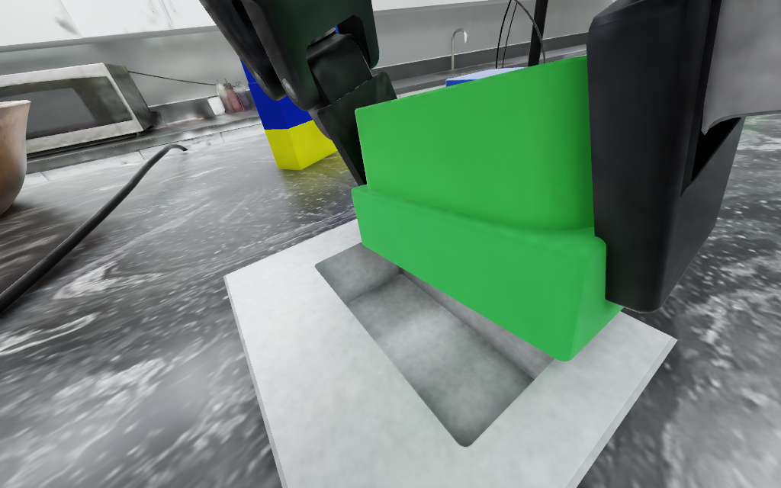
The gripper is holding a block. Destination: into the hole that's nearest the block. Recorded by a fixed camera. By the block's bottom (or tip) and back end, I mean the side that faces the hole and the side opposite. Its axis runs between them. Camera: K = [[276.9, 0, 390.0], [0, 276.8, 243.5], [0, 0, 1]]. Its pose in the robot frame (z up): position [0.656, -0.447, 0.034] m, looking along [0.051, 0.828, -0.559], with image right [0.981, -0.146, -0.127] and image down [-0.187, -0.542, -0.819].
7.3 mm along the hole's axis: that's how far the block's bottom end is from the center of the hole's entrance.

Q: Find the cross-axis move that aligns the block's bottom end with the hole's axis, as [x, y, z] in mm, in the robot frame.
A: [-15.4, -1.2, 0.0]

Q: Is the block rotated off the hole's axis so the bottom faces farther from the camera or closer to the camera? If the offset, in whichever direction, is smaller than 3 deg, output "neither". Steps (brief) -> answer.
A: If it were straight, the block would be seen about 52° from end-on
It's seen about 62° from end-on
Its back end leans 62 - 52 = 10° farther from the camera, so its bottom points closer to the camera
=> Closer

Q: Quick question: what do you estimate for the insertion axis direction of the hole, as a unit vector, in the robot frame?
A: [0.00, 0.00, -1.00]

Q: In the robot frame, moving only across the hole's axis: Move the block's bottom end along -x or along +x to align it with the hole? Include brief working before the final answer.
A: Move right ≈ -14.5 mm, along [0.96, -0.28, 0.00]
Move farther from the camera ≈ -5.5 mm, along [0.28, 0.96, 0.00]
x: -14.5 × 0.96 + -5.5 × 0.28 = -15.5 mm
=> -x

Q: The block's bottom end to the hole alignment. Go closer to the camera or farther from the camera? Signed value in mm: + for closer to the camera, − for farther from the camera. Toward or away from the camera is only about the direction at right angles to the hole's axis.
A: 5.5

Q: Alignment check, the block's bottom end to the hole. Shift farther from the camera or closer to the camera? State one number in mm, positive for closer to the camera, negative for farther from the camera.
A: 5.5

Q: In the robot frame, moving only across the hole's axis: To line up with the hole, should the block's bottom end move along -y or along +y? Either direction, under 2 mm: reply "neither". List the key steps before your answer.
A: Move right ≈ -14.5 mm, along [0.96, -0.28, 0.00]
Move farther from the camera ≈ -5.5 mm, along [0.28, 0.96, 0.00]
y: -14.5 × -0.28 + -5.5 × 0.96 = -1.2 mm
=> neither

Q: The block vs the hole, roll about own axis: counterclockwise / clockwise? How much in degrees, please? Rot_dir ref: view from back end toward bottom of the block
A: 0 deg

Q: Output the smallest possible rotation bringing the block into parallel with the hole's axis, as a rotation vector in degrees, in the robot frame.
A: [10, -1, 0]

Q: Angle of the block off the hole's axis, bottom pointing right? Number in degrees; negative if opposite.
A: 2

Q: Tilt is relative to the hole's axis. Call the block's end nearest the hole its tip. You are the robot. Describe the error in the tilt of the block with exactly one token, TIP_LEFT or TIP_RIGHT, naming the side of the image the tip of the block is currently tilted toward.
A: TIP_RIGHT

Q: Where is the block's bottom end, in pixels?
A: (470, 257)

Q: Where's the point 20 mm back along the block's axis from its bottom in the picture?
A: (468, 181)

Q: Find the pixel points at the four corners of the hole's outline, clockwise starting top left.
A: (313, 265), (394, 226), (575, 337), (464, 451)

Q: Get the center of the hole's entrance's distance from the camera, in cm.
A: 7.5 cm

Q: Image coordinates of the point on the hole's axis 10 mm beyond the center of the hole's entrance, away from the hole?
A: (412, 263)

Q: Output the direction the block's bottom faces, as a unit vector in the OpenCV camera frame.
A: [0.14, 0.90, 0.41]

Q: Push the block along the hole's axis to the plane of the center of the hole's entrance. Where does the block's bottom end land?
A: (469, 279)
